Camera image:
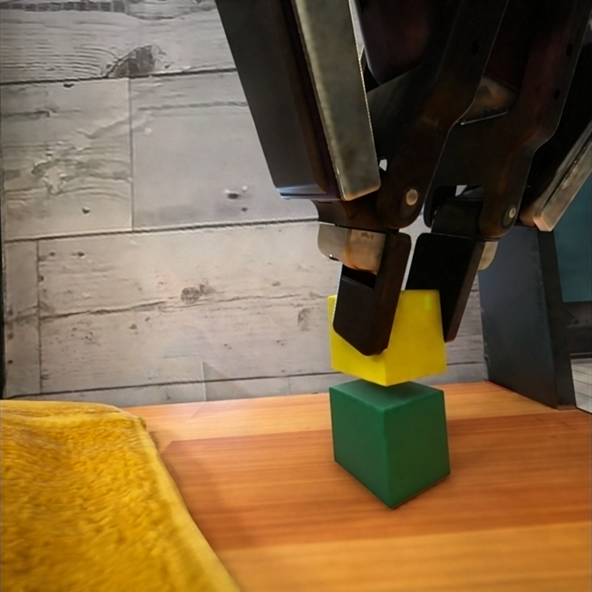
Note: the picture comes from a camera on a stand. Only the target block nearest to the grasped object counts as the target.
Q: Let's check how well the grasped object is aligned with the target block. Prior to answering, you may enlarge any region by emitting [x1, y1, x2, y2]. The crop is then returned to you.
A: [280, 280, 530, 530]
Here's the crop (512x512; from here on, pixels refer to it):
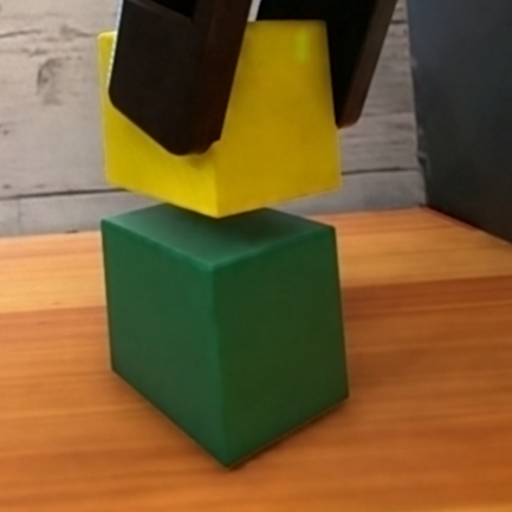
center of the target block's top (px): (210, 221)
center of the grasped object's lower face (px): (216, 186)
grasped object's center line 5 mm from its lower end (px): (214, 158)
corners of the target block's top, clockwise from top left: (97, 217), (210, 189), (338, 225), (210, 268)
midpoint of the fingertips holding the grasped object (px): (234, 123)
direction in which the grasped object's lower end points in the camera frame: [0.05, 1.00, -0.05]
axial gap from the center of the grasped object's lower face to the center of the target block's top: 6.0 mm
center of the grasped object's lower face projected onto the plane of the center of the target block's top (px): (219, 219)
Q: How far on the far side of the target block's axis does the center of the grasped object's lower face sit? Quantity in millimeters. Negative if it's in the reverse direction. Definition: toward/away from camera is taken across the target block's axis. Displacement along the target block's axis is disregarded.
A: 1.2
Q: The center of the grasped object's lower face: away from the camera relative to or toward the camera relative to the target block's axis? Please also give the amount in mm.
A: 1.2 mm away
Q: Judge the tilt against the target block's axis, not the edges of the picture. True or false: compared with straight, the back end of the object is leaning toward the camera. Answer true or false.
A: false
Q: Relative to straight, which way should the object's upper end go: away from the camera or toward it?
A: Its upper end should go toward the camera.
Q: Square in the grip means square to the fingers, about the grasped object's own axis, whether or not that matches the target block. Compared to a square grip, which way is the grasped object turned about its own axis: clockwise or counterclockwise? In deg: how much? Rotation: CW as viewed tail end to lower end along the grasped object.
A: 1 deg counterclockwise
